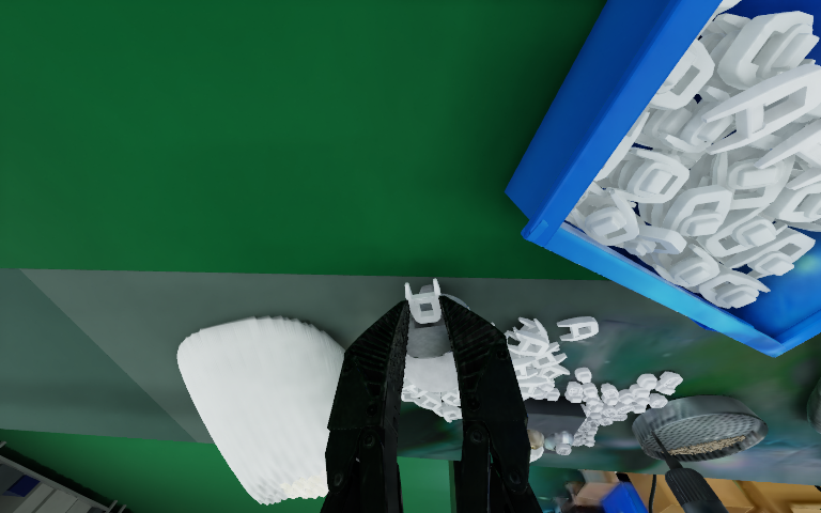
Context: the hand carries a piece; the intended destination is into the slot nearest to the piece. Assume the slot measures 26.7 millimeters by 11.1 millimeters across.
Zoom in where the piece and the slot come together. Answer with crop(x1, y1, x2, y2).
crop(380, 230, 490, 340)
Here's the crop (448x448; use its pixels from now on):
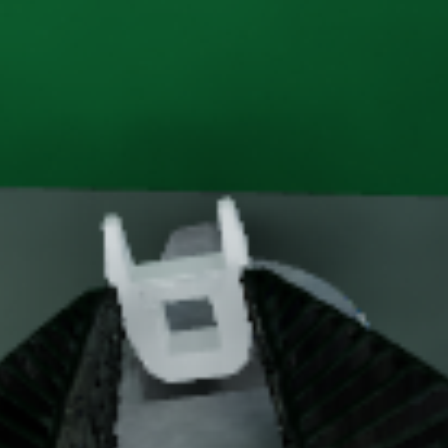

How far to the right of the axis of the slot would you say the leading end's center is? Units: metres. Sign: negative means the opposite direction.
0.0000

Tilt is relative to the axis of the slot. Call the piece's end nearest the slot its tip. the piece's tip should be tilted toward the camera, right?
no

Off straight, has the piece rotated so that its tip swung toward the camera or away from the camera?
Toward the camera

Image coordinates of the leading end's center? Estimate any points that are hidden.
(201, 368)

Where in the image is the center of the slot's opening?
(202, 371)

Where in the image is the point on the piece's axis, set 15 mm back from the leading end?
(184, 294)

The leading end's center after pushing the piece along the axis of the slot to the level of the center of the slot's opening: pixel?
(204, 377)

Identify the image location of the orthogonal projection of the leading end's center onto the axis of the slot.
(199, 361)
